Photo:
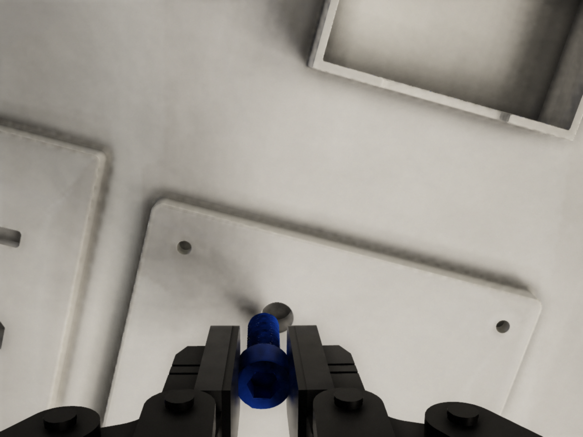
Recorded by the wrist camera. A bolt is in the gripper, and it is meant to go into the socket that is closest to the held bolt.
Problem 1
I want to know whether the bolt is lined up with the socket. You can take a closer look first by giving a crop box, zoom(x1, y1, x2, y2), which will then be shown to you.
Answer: zoom(190, 260, 320, 390)
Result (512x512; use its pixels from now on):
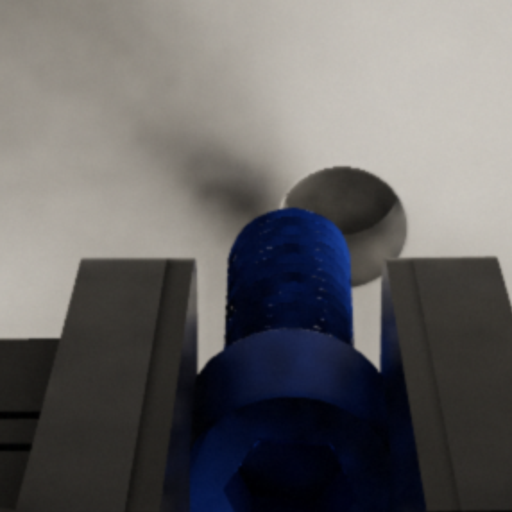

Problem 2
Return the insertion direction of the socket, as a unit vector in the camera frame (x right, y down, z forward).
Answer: [-0.03, -0.25, 0.97]

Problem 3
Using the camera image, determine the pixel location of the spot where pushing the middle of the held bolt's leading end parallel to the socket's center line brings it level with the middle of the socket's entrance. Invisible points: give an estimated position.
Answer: [290, 228]

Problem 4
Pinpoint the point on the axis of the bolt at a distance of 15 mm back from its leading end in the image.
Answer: [289, 375]

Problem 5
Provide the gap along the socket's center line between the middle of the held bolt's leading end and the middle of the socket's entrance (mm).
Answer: 6

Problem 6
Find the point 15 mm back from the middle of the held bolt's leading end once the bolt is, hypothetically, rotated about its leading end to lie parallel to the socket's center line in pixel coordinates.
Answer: [285, 359]

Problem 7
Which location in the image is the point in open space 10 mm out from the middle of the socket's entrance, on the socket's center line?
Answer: [342, 288]

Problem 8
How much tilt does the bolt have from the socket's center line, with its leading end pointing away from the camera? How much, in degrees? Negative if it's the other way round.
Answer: -4

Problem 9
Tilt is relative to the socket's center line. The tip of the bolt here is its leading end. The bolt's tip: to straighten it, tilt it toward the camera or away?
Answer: Away, by 4°.

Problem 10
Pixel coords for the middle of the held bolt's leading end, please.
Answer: [289, 261]

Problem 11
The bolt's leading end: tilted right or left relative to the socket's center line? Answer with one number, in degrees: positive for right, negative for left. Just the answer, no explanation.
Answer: -1

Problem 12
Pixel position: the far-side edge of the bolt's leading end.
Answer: [288, 315]

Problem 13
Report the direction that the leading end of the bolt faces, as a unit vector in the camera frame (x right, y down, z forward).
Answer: [-0.04, -0.32, 0.95]
